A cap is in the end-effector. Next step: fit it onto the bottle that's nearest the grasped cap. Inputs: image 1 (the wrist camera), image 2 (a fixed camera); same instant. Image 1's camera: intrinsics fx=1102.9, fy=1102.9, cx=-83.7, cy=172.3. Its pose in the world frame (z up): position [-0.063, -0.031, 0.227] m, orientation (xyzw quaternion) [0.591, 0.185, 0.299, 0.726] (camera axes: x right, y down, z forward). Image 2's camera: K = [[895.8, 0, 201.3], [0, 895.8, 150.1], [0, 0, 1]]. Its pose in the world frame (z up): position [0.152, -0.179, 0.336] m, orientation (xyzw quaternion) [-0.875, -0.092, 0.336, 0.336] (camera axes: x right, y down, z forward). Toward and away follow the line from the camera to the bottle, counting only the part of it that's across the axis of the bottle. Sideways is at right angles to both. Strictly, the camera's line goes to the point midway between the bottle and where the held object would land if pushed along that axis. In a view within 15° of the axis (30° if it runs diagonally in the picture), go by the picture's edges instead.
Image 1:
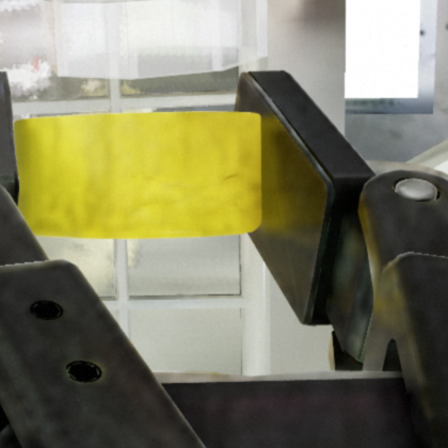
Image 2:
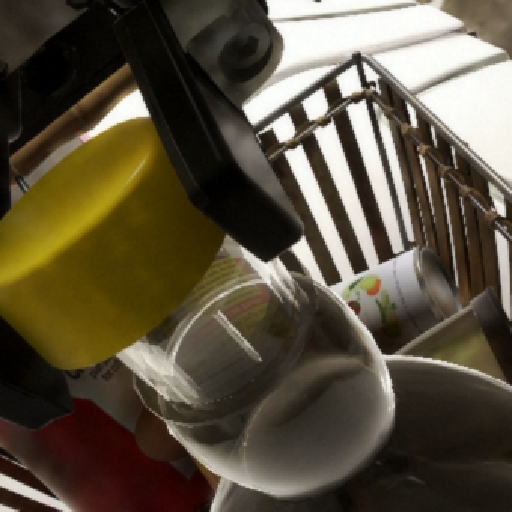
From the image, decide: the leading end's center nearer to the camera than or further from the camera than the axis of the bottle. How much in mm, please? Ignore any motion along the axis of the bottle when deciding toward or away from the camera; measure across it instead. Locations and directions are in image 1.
Further, 7 mm
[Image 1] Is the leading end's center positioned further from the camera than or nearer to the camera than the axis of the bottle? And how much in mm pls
Further, 7 mm
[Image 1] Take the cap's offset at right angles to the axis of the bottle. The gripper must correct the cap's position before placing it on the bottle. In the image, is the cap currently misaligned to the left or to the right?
To the left
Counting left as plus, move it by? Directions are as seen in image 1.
-3 mm
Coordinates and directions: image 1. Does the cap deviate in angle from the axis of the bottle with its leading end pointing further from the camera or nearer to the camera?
Further
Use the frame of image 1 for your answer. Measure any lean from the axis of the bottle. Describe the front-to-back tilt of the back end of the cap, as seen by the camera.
Leaning toward the camera
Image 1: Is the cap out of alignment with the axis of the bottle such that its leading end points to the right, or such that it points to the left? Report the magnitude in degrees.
Right, 1°
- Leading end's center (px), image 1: (134, 117)
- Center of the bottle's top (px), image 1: (153, 61)
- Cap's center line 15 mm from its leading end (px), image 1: (136, 223)
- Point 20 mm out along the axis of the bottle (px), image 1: (158, 205)
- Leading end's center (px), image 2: (136, 275)
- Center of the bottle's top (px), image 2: (169, 273)
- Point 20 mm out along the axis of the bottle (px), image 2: (93, 193)
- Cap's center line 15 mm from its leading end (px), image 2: (67, 202)
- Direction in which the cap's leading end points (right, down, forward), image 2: [0.61, 0.72, 0.33]
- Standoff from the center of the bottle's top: 9 mm
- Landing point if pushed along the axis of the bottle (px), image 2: (169, 309)
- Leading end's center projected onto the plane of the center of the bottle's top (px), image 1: (132, 55)
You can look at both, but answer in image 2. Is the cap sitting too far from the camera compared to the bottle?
No
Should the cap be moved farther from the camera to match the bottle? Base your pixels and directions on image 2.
Yes
